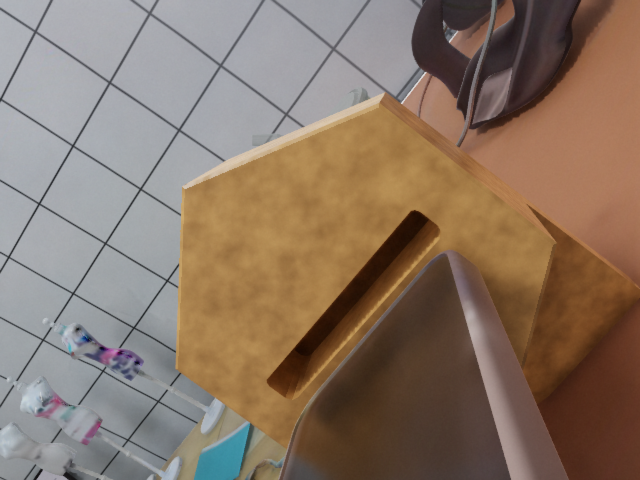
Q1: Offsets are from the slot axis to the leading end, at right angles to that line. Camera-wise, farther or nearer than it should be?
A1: Farther
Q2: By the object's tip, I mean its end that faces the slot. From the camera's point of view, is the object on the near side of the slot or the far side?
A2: The far side.
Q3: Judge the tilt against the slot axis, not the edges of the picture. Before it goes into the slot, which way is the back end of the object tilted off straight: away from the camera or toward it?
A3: The back end is tilted 2° toward the camera.
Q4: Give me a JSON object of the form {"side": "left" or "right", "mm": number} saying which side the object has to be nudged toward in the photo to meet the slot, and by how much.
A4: {"side": "left", "mm": 11.8}
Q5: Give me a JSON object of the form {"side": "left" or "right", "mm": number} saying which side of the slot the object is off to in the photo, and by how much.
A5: {"side": "right", "mm": 11.8}
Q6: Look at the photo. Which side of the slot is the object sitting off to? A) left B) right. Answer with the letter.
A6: B
